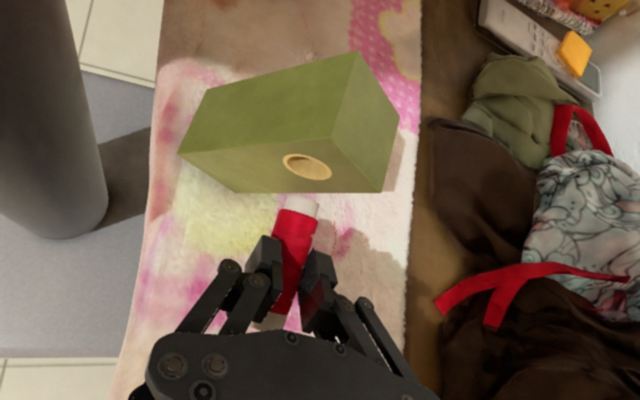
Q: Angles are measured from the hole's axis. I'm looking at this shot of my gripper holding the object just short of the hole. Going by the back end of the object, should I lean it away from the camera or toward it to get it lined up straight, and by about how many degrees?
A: Toward the camera, 11°
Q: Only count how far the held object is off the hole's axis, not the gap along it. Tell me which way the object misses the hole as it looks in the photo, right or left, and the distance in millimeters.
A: Right, 3.1 millimeters
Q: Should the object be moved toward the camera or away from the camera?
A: toward the camera
